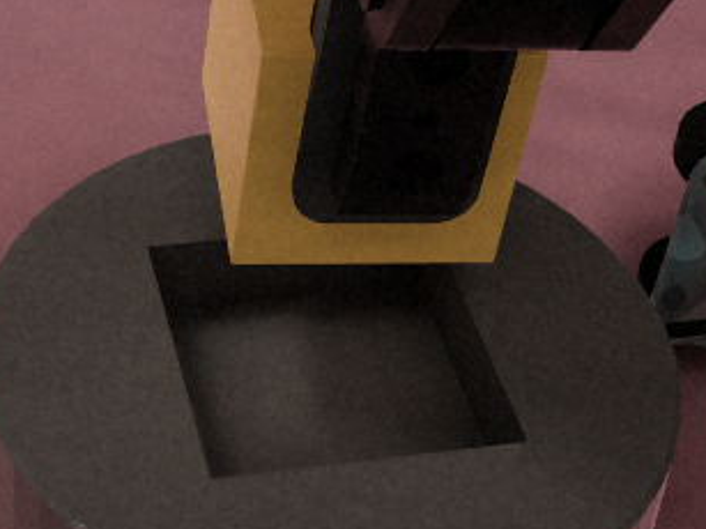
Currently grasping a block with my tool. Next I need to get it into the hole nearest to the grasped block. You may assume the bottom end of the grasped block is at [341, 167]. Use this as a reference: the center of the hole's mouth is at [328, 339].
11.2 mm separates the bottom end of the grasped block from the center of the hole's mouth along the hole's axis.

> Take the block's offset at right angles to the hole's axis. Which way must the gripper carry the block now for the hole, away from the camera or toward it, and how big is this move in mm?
Toward the camera, 19.8 mm.

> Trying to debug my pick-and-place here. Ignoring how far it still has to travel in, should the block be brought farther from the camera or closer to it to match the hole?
Closer

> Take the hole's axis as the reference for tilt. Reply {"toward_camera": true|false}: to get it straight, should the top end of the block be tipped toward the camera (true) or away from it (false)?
{"toward_camera": false}

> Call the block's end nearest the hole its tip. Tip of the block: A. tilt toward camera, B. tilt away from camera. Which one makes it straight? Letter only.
A

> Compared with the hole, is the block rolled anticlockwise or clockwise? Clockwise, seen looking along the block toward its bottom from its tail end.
clockwise

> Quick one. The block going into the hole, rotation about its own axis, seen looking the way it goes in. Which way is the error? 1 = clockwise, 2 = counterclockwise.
1

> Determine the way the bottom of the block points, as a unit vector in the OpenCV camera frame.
[-0.08, 0.75, 0.65]

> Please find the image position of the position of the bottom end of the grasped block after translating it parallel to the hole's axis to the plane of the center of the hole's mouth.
[333, 233]
